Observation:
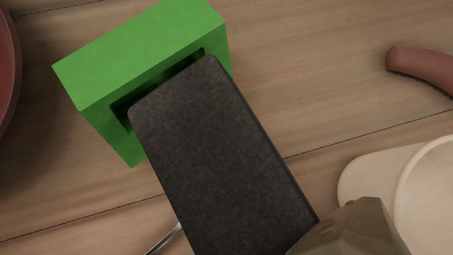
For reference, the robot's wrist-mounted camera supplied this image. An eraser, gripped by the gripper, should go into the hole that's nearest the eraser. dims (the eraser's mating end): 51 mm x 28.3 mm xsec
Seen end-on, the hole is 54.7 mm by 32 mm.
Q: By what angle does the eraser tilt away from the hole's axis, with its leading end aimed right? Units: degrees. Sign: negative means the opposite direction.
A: 8
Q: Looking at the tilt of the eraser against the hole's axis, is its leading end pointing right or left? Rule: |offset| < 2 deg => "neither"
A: right
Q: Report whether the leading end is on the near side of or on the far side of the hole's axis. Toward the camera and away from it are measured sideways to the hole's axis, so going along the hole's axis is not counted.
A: near side
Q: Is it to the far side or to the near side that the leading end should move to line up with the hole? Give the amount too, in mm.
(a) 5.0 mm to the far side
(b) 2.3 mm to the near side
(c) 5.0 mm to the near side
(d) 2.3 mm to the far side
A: a
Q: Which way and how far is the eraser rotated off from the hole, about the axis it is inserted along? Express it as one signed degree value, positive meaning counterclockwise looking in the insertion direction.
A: +16°
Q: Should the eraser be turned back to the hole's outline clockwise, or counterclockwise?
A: clockwise
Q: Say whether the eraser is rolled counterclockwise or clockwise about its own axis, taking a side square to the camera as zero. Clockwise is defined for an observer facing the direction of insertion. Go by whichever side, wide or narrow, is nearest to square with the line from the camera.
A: counterclockwise
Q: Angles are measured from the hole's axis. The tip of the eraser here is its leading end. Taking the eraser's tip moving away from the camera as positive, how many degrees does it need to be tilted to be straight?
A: 7°
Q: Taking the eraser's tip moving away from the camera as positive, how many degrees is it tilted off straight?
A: -7°
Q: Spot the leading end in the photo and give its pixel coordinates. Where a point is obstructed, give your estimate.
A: [178, 87]
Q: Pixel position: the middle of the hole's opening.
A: [164, 92]
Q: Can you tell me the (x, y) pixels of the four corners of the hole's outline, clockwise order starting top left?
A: [107, 106], [203, 46], [211, 81], [129, 135]
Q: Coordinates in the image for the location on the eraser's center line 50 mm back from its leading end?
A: [225, 173]
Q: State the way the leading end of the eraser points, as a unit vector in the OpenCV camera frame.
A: [-0.48, -0.83, 0.30]
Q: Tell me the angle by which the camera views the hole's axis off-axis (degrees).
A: 56 deg
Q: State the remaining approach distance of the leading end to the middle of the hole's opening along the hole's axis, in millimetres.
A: 5.7 mm
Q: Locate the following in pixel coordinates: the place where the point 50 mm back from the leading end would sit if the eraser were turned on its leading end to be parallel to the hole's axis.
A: [236, 161]
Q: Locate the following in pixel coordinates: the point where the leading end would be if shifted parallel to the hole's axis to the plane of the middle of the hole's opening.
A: [172, 80]
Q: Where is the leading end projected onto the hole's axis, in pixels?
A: [170, 100]
